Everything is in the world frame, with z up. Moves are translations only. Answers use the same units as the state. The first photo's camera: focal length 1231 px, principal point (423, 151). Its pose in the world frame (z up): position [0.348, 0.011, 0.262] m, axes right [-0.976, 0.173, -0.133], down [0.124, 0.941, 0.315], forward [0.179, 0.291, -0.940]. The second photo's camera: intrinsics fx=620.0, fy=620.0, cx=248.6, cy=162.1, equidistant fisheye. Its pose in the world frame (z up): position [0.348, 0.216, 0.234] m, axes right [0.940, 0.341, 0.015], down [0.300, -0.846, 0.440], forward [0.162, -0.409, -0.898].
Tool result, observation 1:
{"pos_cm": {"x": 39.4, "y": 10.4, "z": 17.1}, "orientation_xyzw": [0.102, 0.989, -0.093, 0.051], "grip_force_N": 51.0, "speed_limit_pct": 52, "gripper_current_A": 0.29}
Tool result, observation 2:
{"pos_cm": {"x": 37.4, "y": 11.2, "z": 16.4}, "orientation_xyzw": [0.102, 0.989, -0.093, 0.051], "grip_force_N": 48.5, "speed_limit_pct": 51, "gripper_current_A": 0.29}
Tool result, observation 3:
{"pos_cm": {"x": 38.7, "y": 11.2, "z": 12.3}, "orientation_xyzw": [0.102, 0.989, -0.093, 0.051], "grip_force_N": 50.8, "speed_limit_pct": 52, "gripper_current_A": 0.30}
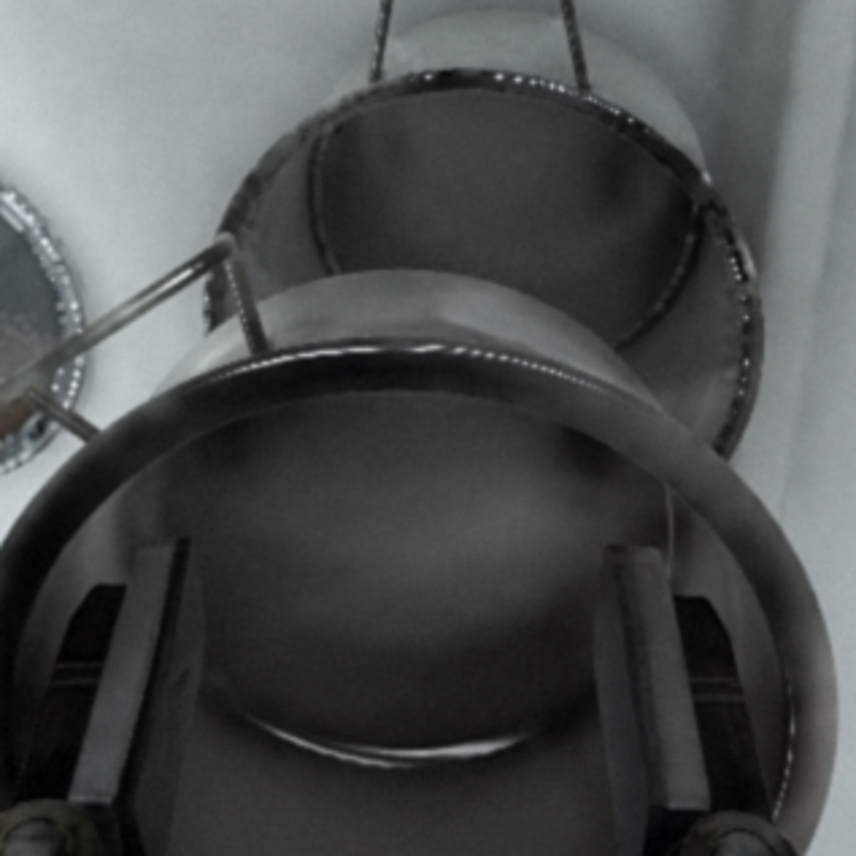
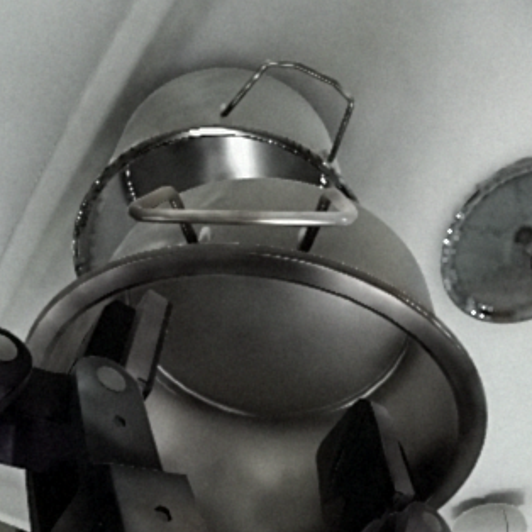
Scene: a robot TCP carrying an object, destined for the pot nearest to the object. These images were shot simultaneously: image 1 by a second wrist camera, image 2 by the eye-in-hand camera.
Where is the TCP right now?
{"x": 38.7, "y": 11.2, "z": 12.3}

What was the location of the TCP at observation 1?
{"x": 39.4, "y": 10.4, "z": 17.1}

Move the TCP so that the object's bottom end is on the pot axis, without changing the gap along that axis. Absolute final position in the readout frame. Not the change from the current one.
{"x": 37.7, "y": 10.0, "z": 12.3}

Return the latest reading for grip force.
50.8 N

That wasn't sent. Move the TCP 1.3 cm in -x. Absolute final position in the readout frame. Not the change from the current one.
{"x": 37.4, "y": 11.2, "z": 12.3}
